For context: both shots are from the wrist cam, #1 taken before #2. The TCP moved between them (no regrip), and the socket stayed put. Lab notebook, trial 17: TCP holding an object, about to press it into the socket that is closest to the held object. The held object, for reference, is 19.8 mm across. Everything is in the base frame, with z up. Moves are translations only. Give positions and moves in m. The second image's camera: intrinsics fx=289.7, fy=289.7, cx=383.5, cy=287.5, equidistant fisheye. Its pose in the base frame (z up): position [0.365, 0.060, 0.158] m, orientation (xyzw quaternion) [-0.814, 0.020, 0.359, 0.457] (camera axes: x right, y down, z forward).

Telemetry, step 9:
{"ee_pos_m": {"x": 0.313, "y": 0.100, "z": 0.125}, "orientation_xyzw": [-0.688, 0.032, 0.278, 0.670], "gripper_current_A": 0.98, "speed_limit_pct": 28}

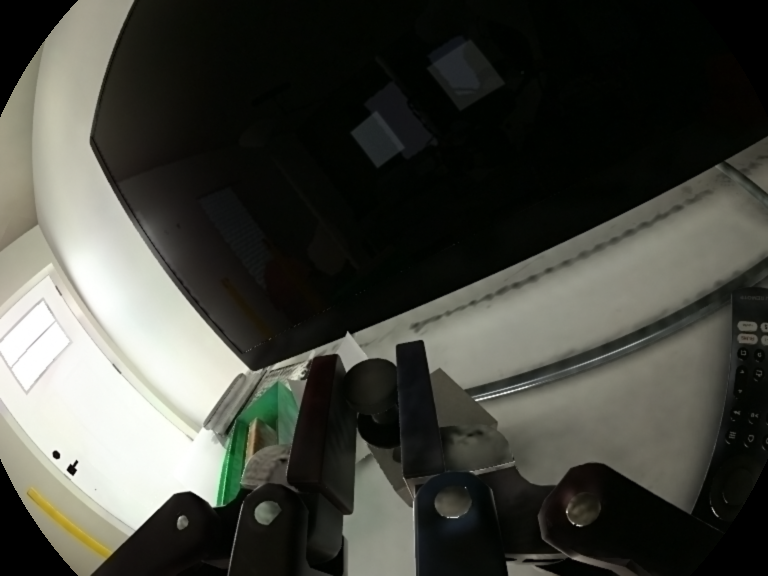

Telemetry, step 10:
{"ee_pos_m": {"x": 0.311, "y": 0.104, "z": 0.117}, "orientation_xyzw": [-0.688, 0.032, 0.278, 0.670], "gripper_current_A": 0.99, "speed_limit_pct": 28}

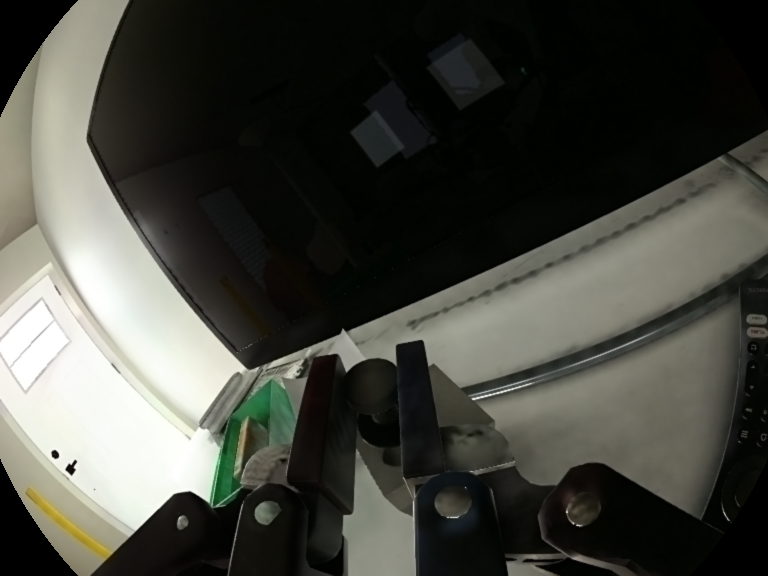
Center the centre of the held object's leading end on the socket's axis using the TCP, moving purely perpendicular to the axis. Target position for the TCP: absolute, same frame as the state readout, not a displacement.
{"x": 0.307, "y": 0.109, "z": 0.119}
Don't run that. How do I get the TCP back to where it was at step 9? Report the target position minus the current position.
{"x": 0.002, "y": -0.004, "z": 0.008}
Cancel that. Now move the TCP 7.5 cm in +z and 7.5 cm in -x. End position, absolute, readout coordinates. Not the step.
{"x": 0.236, "y": 0.104, "z": 0.192}
